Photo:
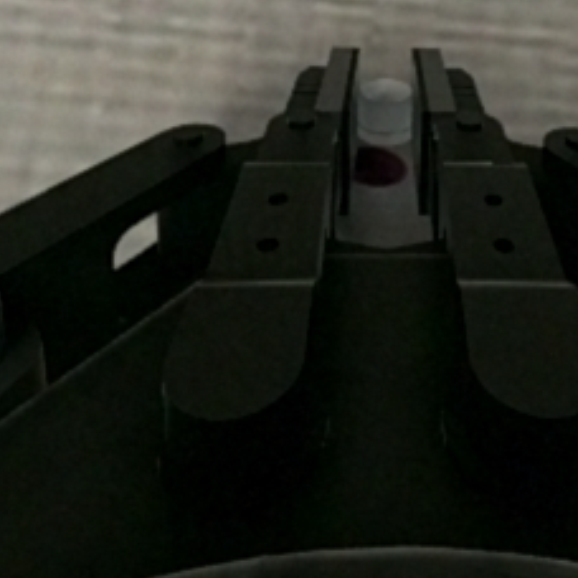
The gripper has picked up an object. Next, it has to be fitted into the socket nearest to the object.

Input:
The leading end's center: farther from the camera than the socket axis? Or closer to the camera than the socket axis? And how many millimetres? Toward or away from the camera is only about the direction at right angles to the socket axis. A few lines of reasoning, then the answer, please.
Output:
Leading end at (385, 130), socket at (373, 165)
Gap along the axis ≈ 9.7 mm
Pushed straight in, it lands at (379, 164)
Its miss has a component of 1.7 px farther from the camera
Scale that way ≈ 2.44 px/mm
Offset = 1.7 / 2.44 = 0.7 mm
=> farther, 0.7 mm

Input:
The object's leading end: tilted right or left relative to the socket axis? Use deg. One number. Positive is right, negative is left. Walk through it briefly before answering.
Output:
Leading end at (385, 130)
10 mm back along its center line: (386, 92)
If it were straight, that would be at (391, 93)
The difference has a component of 5.3 px left
At about 4.22 px/mm, that's 5.3 / 4.22 = 1.3 mm
Its tail end leans asin(1.3 / 10) = 7° that way, so its leading end points right
=> +7
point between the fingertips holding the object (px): (385, 97)
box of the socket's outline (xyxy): [342, 147, 403, 185]
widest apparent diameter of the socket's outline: 62 px
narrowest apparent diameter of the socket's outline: 36 px
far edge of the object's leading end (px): (387, 115)
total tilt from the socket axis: 7 degrees
